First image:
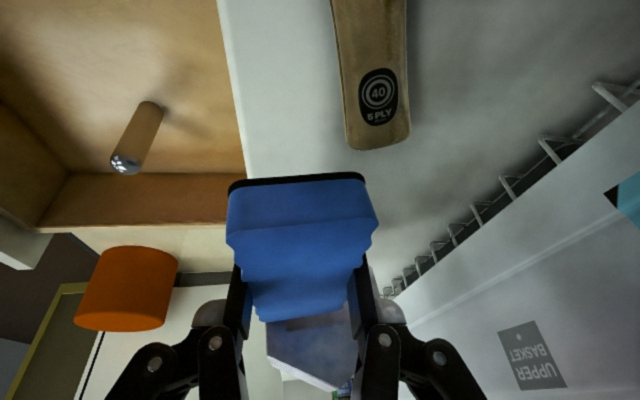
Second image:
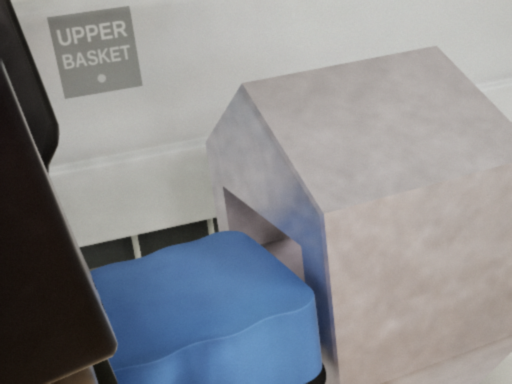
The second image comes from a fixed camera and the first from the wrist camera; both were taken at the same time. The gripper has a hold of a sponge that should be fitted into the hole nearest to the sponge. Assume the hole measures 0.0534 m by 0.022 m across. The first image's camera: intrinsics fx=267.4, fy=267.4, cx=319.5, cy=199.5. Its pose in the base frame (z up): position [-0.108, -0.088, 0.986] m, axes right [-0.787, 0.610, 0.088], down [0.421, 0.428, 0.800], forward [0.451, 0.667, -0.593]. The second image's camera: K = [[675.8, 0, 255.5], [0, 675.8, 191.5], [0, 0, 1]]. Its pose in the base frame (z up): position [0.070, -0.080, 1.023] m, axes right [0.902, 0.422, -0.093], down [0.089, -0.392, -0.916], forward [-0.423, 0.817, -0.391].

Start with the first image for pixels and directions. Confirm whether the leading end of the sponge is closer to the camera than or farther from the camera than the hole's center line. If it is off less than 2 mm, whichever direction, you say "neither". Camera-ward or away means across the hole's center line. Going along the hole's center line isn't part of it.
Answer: neither
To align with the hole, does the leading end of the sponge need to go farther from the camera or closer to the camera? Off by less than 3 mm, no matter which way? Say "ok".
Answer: ok
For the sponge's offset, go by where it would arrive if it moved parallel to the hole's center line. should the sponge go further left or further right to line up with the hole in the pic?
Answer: further right
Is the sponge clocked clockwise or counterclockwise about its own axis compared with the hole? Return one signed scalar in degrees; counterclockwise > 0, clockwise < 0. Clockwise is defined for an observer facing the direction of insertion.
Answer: 0
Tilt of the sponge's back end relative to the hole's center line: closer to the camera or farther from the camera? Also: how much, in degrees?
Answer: 1° farther
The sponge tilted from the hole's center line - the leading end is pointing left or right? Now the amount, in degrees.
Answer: 1° right
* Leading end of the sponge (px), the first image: (300, 300)
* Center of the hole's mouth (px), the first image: (325, 306)
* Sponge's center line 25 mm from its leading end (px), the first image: (301, 285)
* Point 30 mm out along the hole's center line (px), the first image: (330, 292)
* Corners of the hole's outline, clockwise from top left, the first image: (282, 295), (360, 285), (368, 318), (285, 332)
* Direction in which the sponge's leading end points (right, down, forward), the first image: [-0.06, 0.62, 0.78]
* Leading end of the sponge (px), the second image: (282, 295)
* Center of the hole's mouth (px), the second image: (261, 250)
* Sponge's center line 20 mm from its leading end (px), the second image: (206, 321)
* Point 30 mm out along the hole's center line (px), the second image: (151, 281)
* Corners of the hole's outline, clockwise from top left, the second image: (222, 185), (301, 245), (310, 331), (232, 253)
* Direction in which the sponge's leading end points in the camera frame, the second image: [0.91, -0.26, 0.32]
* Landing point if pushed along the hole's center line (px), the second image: (288, 293)
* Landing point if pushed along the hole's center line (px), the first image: (300, 300)
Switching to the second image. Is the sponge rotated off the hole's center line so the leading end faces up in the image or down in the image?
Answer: Up
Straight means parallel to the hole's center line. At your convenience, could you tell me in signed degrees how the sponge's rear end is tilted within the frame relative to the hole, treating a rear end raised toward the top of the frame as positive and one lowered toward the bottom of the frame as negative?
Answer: -2°
